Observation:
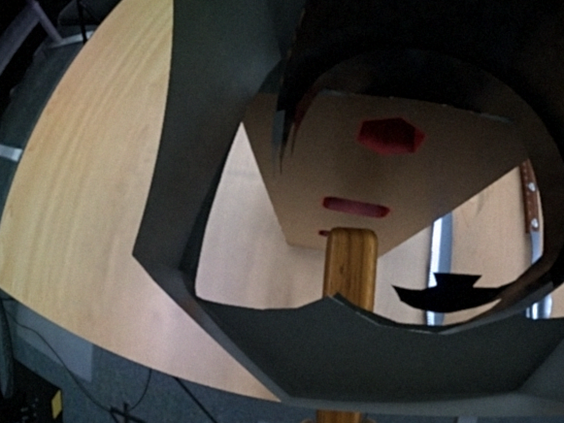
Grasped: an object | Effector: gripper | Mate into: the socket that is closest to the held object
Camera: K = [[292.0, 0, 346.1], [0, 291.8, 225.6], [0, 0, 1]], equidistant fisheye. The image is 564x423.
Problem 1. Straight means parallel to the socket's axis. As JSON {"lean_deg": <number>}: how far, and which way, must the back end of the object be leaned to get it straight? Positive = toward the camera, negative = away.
{"lean_deg": -2}
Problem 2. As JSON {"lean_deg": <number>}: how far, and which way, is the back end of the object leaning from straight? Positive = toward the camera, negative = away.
{"lean_deg": 2}
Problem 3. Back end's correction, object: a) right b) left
b
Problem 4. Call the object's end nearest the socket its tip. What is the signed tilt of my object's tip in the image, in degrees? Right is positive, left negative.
-4°
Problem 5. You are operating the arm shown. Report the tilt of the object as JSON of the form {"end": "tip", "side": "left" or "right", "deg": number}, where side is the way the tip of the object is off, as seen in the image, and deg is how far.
{"end": "tip", "side": "left", "deg": 4}
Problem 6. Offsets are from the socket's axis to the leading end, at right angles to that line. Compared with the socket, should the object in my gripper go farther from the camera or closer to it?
It should go closer to the camera.
